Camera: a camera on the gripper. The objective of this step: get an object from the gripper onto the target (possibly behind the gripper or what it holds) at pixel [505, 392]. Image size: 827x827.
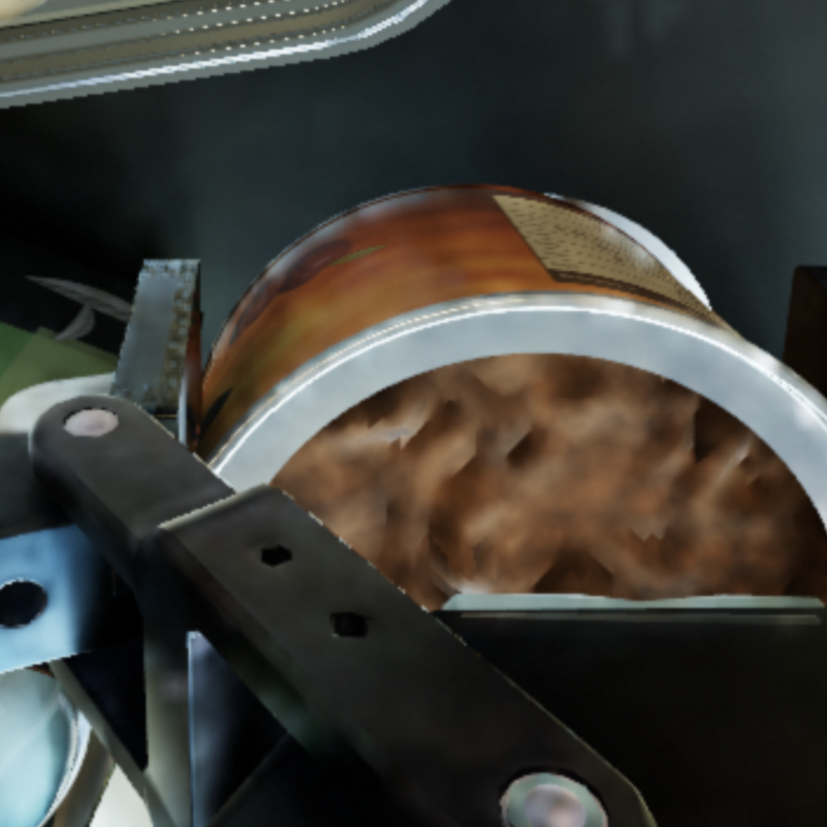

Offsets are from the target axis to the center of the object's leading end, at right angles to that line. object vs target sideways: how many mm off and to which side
9.2 mm, left

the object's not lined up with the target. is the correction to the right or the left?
to the right

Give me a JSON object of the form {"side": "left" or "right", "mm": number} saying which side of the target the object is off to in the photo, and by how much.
{"side": "left", "mm": 9.2}

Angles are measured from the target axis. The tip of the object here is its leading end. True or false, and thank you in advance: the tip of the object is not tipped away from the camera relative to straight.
False

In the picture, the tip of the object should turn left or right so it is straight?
right

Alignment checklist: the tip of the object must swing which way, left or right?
right
